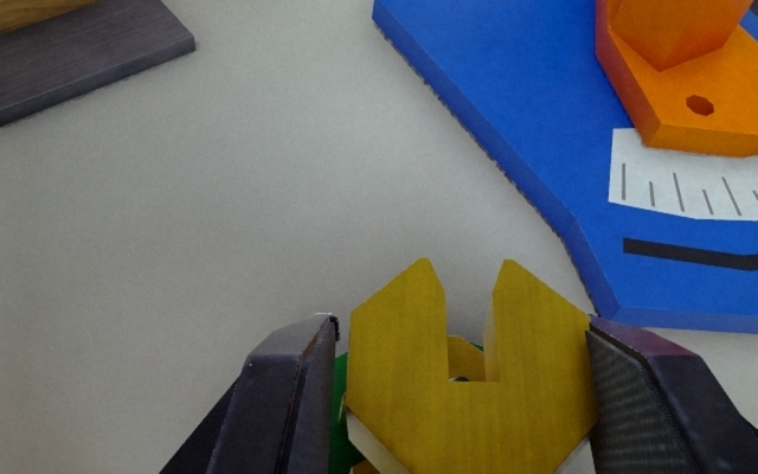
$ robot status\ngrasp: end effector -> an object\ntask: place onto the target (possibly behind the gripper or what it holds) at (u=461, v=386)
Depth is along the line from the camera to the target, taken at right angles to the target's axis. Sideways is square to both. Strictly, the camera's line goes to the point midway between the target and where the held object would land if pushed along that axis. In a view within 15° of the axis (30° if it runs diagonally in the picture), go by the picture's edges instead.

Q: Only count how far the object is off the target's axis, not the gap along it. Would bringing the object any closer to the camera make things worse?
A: Yes
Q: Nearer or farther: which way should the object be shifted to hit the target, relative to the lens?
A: Farther
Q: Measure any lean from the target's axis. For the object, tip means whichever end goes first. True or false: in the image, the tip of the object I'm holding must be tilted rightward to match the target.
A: False
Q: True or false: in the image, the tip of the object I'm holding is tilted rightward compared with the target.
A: True
